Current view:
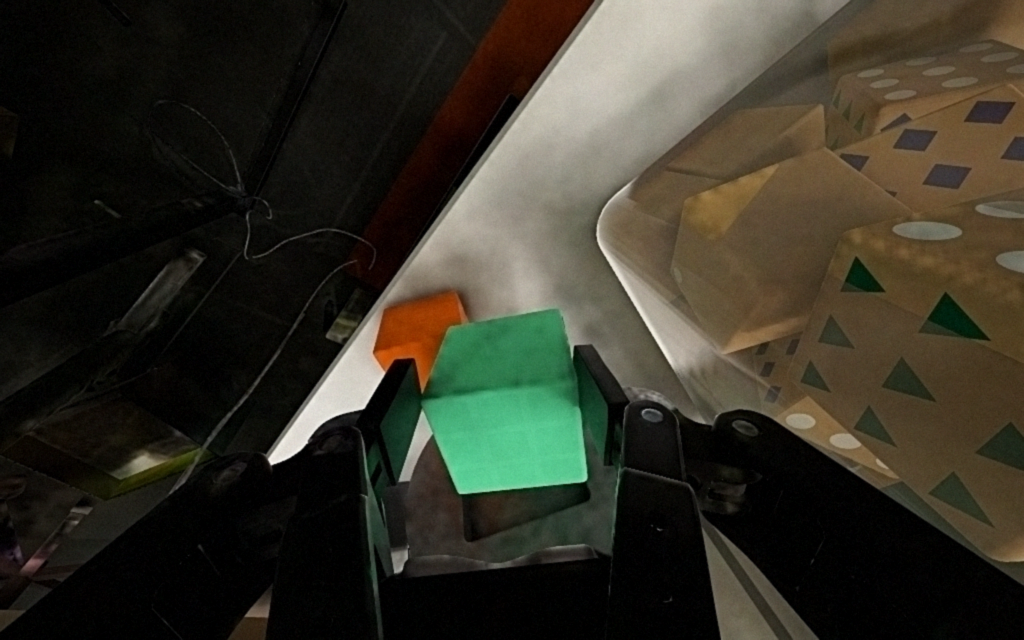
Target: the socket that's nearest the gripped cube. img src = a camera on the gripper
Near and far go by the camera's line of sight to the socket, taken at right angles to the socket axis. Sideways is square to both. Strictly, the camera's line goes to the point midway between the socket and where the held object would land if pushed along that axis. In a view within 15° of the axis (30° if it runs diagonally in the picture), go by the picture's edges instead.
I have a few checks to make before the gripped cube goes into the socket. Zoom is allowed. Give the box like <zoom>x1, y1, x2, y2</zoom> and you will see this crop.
<zoom>330, 270, 700, 640</zoom>
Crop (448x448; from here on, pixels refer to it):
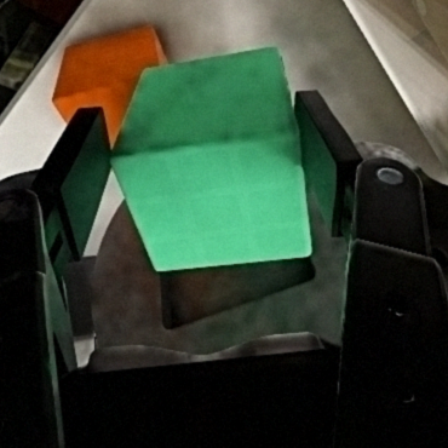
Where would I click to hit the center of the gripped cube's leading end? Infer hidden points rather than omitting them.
[231, 205]
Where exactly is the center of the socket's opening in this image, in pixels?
[225, 235]
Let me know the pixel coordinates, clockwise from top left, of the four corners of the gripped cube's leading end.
[174, 167], [291, 151], [312, 258], [154, 274]
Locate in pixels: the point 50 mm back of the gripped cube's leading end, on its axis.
[204, 114]
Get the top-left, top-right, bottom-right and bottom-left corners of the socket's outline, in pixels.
[155, 203], [272, 162], [319, 277], [162, 332]
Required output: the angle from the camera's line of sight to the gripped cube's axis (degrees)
40 degrees
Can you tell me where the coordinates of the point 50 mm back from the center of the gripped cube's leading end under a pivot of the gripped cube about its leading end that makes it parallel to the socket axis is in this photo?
[196, 124]
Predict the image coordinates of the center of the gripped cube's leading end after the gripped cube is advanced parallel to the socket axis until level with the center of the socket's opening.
[241, 227]
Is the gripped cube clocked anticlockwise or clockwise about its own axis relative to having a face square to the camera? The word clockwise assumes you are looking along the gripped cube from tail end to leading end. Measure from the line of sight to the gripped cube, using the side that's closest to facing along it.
clockwise
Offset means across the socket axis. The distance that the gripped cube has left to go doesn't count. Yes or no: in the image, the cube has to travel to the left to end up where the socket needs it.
Yes
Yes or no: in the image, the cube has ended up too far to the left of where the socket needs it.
No
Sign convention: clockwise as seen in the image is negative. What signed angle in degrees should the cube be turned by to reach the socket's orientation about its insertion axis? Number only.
12
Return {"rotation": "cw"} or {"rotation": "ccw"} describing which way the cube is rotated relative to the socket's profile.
{"rotation": "cw"}
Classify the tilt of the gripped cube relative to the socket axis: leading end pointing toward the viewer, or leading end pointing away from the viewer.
toward
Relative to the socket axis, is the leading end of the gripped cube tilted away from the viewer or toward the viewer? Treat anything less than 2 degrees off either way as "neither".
toward
